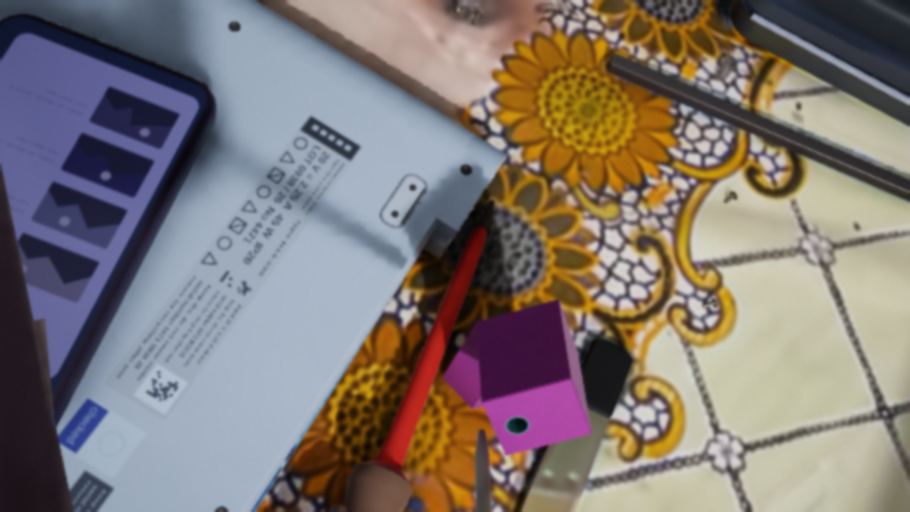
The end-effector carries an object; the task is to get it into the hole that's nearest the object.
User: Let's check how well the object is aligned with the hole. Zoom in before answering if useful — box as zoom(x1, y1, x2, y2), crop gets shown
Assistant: zoom(390, 362, 540, 512)
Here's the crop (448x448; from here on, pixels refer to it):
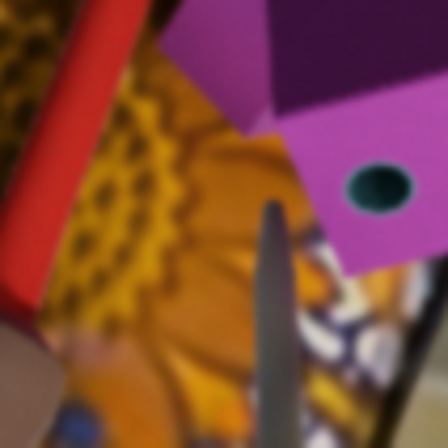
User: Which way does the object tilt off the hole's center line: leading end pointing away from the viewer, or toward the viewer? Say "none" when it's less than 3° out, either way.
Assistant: Away
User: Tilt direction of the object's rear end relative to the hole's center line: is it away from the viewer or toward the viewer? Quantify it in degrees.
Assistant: 10° toward
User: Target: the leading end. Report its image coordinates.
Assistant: [273, 201]
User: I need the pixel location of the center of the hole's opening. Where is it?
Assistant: [379, 188]
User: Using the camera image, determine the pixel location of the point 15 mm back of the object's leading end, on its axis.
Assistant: [276, 301]
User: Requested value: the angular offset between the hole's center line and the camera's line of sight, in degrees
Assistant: 44
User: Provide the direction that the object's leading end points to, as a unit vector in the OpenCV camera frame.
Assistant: [0.00, -0.42, 0.91]
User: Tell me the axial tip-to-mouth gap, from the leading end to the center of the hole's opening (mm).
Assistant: 1.0
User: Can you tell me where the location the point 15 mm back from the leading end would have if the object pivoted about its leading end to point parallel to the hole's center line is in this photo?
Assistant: [280, 324]
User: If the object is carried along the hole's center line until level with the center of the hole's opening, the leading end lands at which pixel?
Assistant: [272, 194]
